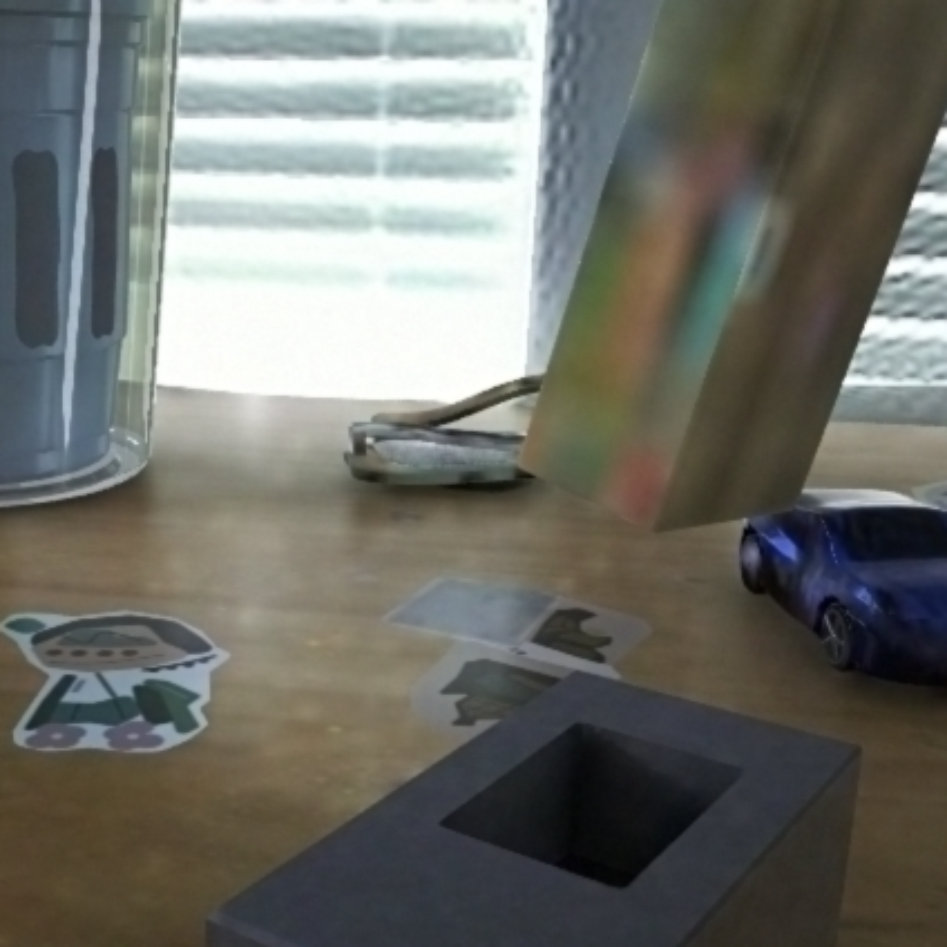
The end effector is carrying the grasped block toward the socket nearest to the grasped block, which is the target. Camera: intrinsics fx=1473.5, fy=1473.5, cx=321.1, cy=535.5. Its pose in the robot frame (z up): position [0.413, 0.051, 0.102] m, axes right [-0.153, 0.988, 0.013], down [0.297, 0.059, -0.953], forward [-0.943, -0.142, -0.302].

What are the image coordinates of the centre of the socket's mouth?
[598, 796]

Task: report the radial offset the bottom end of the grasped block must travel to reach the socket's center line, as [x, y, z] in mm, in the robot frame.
[-0.8, -3.2, 0.0]

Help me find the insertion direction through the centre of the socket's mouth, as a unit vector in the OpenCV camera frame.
[-0.01, 0.95, 0.30]

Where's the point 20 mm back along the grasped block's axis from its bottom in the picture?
[733, 272]

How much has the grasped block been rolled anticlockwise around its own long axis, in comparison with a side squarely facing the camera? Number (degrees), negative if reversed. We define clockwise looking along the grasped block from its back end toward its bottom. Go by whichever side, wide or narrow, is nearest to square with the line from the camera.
-27

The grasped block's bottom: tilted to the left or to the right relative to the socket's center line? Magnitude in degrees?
13° left

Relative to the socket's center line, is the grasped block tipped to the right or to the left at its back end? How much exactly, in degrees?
13° right

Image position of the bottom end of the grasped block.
[659, 491]

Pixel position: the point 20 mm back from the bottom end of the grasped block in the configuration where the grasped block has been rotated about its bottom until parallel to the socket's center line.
[678, 264]

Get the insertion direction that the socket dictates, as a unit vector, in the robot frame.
[0.00, 0.00, -1.00]

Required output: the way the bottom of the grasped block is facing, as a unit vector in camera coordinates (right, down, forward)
[-0.24, 0.91, 0.33]

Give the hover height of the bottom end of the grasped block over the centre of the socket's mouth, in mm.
31

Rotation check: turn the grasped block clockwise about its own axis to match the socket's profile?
No

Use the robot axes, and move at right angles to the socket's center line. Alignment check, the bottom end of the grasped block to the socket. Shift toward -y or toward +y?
-y

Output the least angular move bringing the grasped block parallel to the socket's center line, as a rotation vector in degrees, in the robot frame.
[13, 0, 0]

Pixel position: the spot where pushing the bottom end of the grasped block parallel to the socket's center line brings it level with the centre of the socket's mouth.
[632, 802]
